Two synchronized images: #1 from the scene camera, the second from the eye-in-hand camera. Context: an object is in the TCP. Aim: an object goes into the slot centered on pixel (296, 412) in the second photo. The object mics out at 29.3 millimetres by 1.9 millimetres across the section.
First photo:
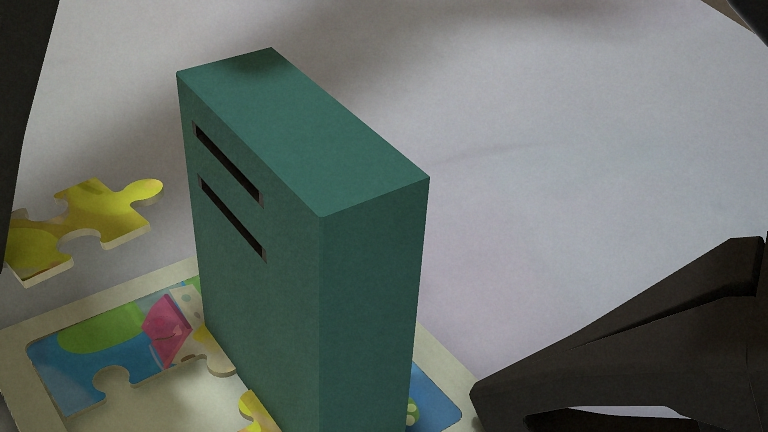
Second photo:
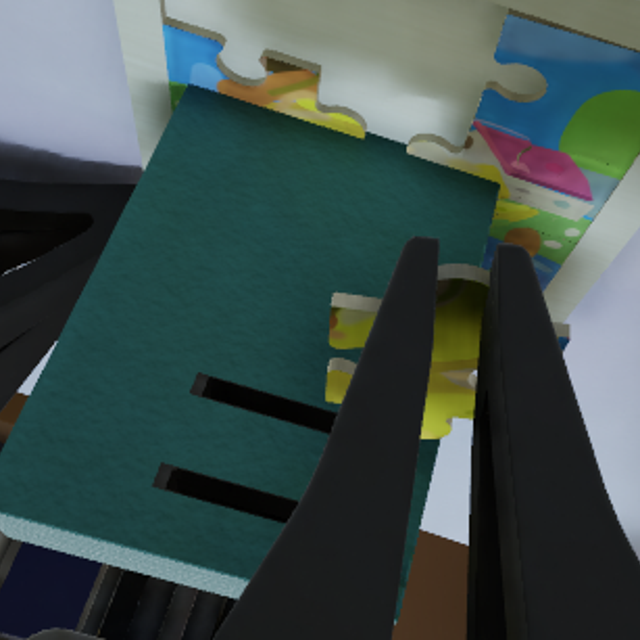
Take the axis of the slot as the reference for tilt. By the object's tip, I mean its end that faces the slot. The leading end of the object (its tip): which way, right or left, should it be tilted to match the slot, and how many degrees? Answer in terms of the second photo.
Left, 5.8°
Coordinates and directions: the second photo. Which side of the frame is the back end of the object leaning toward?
Left
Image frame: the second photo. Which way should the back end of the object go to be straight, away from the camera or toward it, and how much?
Toward the camera, 2.4 degrees.
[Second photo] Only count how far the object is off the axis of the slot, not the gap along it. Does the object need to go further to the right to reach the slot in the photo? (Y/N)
N
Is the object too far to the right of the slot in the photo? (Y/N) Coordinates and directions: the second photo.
Y
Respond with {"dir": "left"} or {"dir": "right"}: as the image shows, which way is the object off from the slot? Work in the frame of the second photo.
{"dir": "right"}
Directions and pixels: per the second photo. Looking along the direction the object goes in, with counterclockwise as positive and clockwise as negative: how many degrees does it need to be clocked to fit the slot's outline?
-7.7°
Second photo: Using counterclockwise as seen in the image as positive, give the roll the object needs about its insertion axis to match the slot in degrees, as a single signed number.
-7.7
